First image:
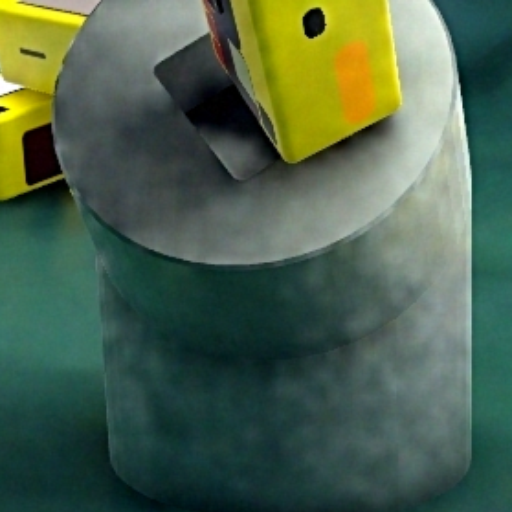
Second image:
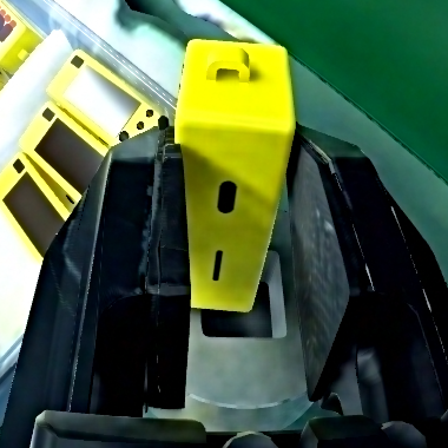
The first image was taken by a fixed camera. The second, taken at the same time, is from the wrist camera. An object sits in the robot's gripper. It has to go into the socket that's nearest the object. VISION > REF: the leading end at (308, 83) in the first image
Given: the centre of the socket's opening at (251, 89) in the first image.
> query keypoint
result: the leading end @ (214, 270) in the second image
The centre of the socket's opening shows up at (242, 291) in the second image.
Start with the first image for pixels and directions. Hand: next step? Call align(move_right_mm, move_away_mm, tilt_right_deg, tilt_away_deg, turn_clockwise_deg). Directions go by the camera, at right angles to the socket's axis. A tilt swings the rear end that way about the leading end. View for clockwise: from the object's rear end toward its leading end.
align(-8.7, 2.6, -1, 0, -5)

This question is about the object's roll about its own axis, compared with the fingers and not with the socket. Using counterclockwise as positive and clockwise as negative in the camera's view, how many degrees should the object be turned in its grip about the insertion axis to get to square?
+5°

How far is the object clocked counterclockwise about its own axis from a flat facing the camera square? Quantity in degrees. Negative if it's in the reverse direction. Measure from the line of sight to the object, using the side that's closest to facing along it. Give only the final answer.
+19

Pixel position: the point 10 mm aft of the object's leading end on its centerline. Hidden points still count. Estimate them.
(300, 44)

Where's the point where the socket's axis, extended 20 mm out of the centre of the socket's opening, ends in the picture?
(229, 13)

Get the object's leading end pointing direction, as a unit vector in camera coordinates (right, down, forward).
[0.15, 0.48, 0.87]

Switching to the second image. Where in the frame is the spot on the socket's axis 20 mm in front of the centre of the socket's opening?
(254, 244)

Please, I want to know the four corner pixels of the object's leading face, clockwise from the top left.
(181, 228), (253, 235), (251, 315), (170, 307)

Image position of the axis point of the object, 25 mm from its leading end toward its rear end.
(222, 207)

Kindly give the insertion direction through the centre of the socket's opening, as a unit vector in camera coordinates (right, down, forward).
[0.00, 0.75, 0.66]

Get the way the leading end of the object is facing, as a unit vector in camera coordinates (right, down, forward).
[0.03, 0.75, 0.66]

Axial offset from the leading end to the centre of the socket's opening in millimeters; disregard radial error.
1.4 mm

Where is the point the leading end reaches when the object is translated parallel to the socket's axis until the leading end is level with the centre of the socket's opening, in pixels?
(213, 272)

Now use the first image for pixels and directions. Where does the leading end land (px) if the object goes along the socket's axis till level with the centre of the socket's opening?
(309, 88)
